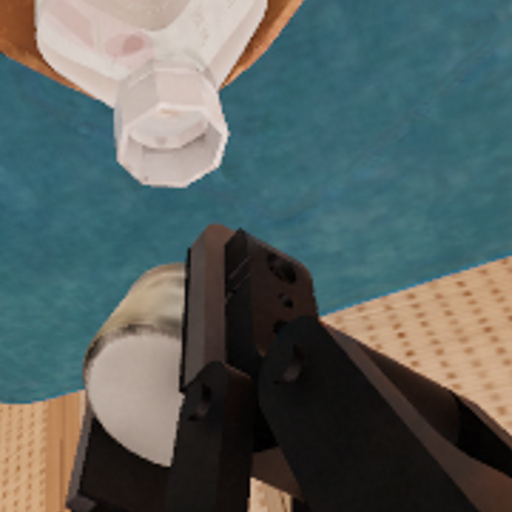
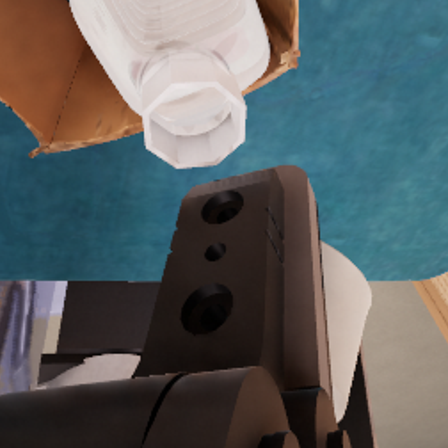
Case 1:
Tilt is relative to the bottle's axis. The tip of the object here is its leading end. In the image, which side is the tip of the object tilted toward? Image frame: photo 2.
Right
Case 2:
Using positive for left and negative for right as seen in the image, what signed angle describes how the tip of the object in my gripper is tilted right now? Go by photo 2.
-34°
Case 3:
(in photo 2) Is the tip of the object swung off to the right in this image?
Yes.
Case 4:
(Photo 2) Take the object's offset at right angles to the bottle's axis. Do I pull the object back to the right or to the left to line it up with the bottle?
left
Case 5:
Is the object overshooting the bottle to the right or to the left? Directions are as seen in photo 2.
right
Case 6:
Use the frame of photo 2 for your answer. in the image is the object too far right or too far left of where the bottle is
too far right
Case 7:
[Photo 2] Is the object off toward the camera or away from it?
away
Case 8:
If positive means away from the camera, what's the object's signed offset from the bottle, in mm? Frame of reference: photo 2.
+12.5 mm
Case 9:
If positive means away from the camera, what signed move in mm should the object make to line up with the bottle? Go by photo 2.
-12.5 mm
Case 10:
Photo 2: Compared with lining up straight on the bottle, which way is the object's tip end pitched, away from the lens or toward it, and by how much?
Toward the lens, 4°
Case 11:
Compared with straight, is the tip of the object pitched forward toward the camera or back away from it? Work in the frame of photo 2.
The tip is pitched forward toward the camera.
